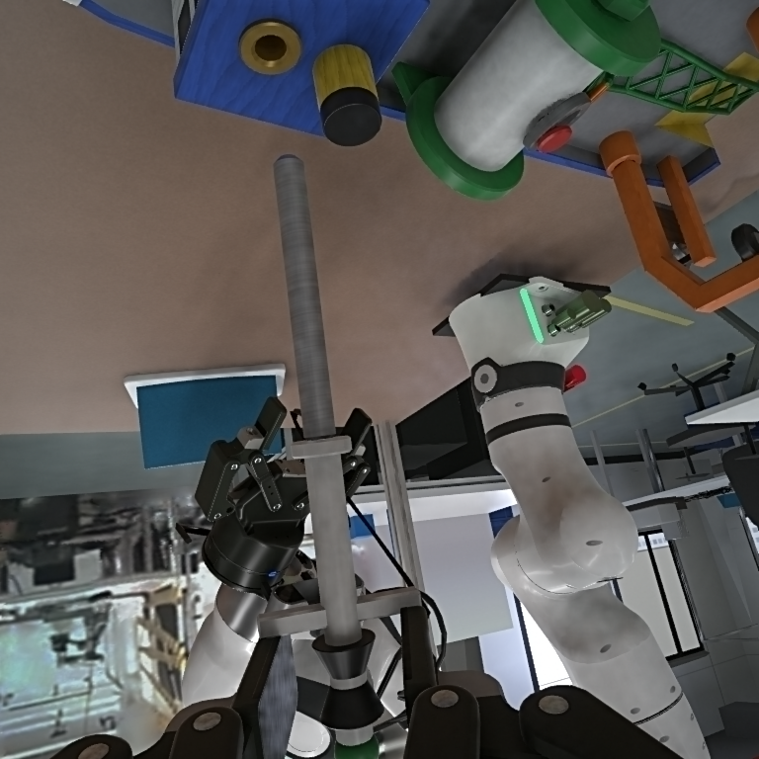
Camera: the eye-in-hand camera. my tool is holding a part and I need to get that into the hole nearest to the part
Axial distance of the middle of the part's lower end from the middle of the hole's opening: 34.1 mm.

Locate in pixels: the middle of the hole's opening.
(271, 50)
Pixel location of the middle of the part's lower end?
(287, 157)
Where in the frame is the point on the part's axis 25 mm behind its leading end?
(298, 253)
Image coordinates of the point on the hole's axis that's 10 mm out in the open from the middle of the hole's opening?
(275, 79)
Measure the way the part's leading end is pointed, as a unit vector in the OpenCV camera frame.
[-0.12, -0.99, 0.06]
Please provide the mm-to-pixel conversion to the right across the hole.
3.7
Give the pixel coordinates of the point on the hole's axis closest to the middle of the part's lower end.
(285, 153)
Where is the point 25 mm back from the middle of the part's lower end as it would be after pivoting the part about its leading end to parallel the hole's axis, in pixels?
(299, 242)
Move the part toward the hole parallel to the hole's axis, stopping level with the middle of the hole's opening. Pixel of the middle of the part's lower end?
(273, 55)
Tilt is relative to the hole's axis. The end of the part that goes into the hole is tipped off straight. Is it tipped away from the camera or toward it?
toward
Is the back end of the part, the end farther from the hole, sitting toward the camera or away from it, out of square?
Away from it
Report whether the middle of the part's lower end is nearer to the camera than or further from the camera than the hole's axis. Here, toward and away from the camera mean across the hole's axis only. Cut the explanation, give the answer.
Further
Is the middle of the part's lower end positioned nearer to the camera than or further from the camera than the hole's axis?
Further
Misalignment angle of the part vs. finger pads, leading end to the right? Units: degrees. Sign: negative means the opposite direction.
-1
